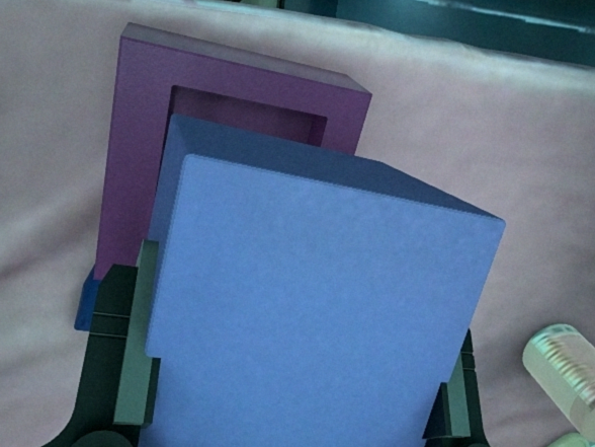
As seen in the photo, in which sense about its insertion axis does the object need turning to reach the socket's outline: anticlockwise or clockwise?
anticlockwise

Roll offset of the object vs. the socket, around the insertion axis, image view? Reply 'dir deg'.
cw 2

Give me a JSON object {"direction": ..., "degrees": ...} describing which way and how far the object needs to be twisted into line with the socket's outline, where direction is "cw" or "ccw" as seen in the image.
{"direction": "ccw", "degrees": 2}

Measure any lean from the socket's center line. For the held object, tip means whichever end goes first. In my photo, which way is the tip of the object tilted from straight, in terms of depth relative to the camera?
Away from the camera

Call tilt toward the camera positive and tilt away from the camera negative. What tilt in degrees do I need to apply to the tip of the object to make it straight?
+9°

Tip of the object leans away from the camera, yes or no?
Yes

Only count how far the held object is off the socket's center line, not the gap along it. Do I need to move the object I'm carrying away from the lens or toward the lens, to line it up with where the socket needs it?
I need to move it away from the lens.

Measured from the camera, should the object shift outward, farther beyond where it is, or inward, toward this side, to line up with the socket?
Outward

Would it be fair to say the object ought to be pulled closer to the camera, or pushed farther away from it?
pushed

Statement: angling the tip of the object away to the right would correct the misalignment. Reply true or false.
true
